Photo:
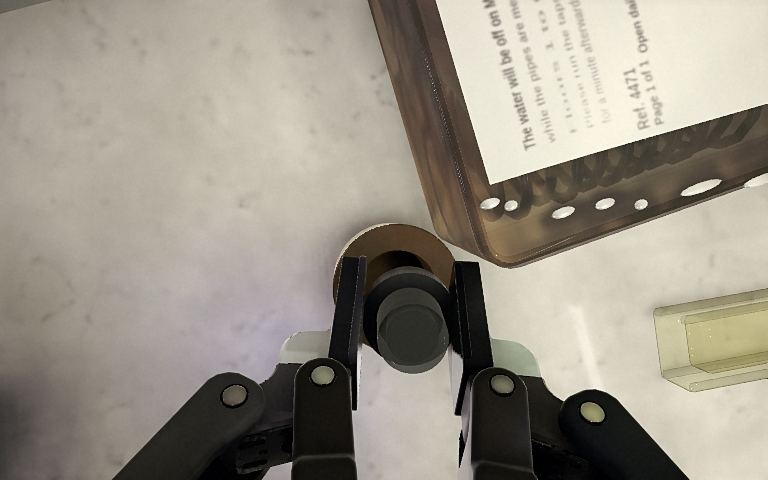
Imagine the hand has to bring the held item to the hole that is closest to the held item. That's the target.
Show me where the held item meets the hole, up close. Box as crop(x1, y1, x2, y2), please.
crop(290, 230, 450, 390)
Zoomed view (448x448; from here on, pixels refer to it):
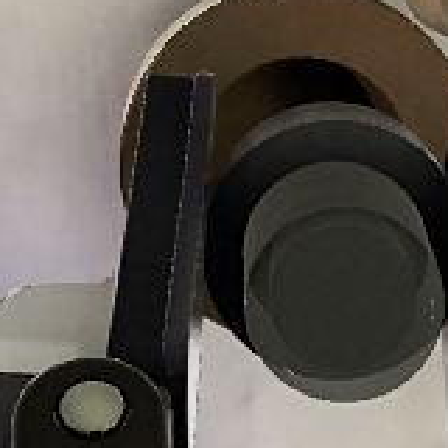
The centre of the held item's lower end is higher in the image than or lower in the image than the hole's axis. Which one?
Lower
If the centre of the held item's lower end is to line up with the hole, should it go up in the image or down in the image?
Up
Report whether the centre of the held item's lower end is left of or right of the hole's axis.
Right
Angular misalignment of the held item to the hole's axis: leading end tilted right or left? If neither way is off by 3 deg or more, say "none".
Right
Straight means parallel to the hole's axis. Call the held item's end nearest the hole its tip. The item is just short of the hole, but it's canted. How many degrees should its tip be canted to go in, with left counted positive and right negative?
+5°
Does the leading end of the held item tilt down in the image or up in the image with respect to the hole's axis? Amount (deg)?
Up, 1 deg
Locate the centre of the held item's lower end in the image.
(330,219)
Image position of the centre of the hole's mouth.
(301,164)
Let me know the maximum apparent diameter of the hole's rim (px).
218 px
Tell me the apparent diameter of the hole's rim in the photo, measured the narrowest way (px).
212 px
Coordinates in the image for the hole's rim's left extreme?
(192,165)
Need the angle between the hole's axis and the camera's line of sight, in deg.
9 deg
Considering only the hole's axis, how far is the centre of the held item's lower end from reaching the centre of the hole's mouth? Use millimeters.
Can't tell exactly from nearly end-on: roughly 8 to 29 mm. A look from the side would help.
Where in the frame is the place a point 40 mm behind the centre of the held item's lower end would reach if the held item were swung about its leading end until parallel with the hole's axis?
(388,296)
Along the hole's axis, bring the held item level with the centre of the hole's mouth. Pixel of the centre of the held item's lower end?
(306,188)
